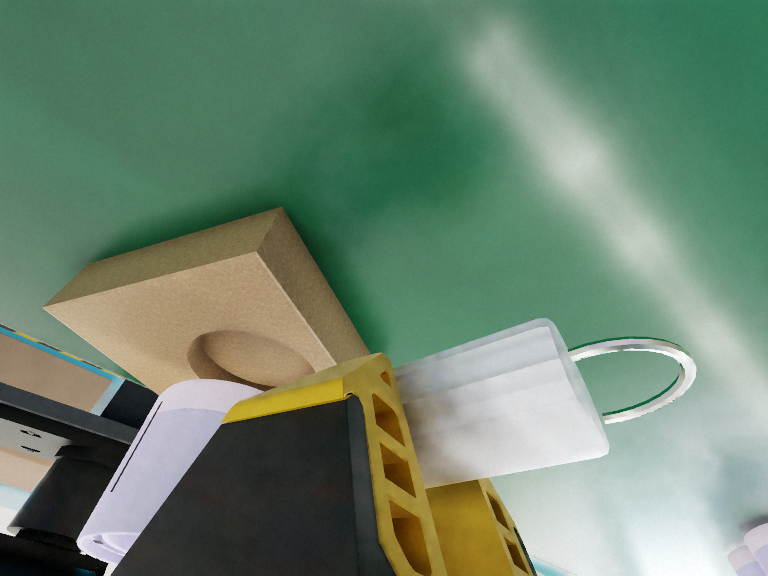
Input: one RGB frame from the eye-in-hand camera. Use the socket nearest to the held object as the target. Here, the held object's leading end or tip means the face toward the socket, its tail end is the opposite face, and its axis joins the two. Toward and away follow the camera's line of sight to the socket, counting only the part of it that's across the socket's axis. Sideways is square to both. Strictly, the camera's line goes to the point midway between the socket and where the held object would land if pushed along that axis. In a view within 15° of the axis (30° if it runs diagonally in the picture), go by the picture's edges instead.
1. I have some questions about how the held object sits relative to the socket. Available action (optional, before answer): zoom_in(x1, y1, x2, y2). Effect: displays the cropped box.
zoom_in(100, 230, 350, 480)
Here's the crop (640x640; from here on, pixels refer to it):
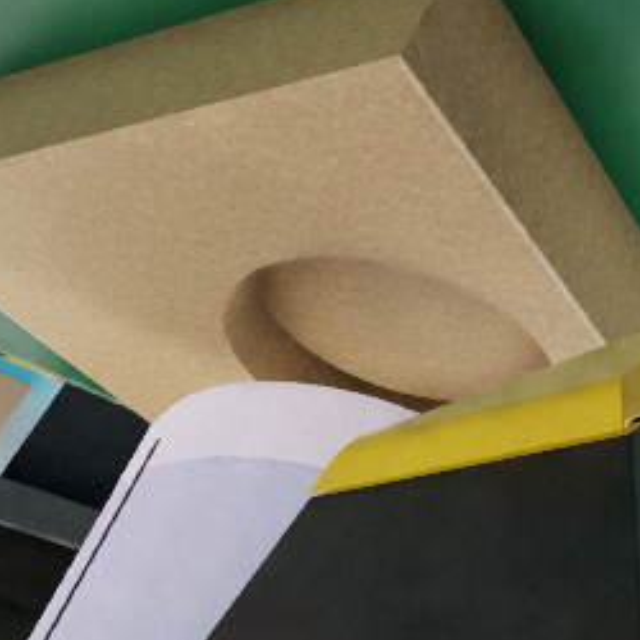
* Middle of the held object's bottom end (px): (341, 481)
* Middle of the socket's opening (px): (393, 366)
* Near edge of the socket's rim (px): (431, 274)
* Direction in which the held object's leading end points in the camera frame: [0.06, -0.67, 0.74]
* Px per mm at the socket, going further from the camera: 2.5
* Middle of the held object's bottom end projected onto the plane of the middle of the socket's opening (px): (401, 338)
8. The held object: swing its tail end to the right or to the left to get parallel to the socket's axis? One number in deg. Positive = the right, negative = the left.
-1.3
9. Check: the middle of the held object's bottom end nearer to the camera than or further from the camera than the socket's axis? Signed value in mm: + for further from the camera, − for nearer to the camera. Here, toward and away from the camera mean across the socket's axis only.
-11
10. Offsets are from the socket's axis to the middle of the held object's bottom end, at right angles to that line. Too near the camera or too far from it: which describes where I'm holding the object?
Too near the camera.
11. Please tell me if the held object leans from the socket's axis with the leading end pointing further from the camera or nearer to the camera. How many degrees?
Further, 1.8°
